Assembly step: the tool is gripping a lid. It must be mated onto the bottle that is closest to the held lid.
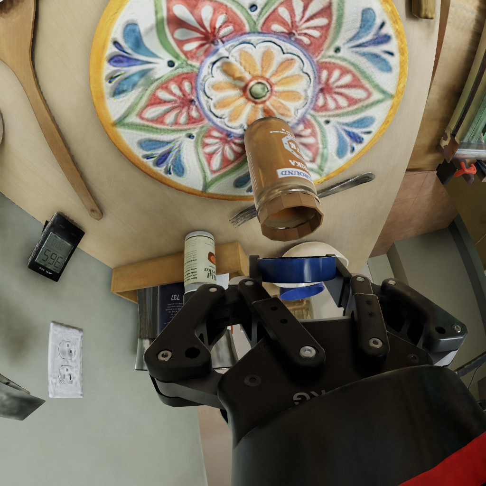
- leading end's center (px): (296, 257)
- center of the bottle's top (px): (292, 225)
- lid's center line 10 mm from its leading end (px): (296, 273)
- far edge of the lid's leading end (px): (299, 256)
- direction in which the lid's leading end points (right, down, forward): [-0.03, -1.00, 0.04]
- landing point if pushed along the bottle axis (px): (289, 226)
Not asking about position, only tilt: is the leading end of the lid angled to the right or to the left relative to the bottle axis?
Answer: right
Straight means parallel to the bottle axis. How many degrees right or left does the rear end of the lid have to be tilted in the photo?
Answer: 11.2° right.
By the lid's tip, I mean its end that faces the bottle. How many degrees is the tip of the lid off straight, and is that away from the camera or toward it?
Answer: 24.8°, toward the camera
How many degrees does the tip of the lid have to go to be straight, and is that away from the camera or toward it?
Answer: 24.8°, away from the camera
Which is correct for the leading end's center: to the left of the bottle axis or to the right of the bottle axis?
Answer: left
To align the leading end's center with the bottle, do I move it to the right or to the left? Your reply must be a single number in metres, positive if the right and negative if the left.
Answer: 0.0025
